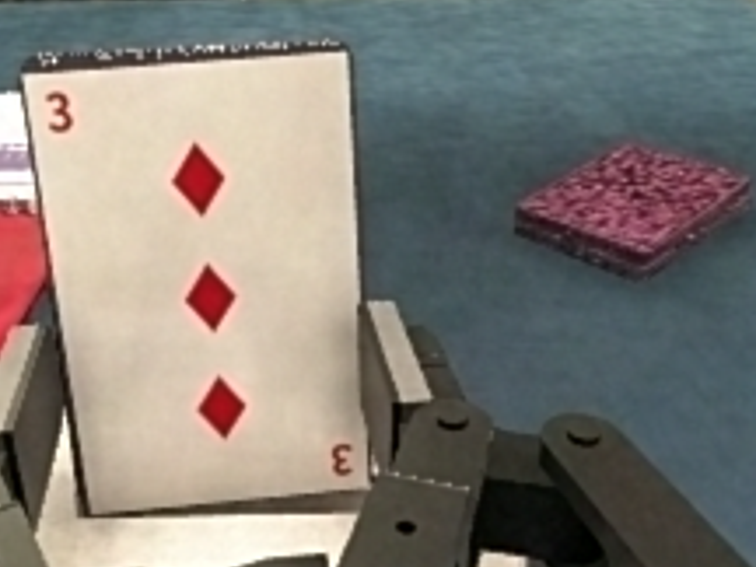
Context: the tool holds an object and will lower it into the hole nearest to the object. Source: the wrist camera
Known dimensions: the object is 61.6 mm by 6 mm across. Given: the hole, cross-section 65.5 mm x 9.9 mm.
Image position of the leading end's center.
[227, 497]
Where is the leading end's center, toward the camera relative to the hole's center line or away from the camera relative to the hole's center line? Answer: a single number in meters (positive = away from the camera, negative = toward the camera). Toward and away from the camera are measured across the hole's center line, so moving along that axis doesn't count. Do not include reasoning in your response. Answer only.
-0.0003
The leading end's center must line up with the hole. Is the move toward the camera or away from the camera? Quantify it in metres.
Away, 0.0003 m
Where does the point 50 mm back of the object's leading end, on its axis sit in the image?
[207, 268]
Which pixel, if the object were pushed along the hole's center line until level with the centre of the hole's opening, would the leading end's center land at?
[227, 499]
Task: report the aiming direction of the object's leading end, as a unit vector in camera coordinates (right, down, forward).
[0.05, 0.95, 0.29]
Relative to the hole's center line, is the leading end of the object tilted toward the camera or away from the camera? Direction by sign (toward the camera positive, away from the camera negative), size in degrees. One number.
13
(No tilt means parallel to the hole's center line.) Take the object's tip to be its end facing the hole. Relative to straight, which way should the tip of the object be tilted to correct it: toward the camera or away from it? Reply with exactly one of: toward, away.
away
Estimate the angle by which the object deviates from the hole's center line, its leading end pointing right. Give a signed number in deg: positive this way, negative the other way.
-1
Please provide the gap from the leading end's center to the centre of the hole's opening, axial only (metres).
0.0005 m
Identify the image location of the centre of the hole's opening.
[226, 498]
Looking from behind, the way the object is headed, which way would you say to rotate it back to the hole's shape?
Clockwise.
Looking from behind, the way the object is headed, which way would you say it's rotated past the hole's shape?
Counterclockwise.
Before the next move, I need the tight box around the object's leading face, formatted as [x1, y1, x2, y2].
[86, 480, 369, 517]
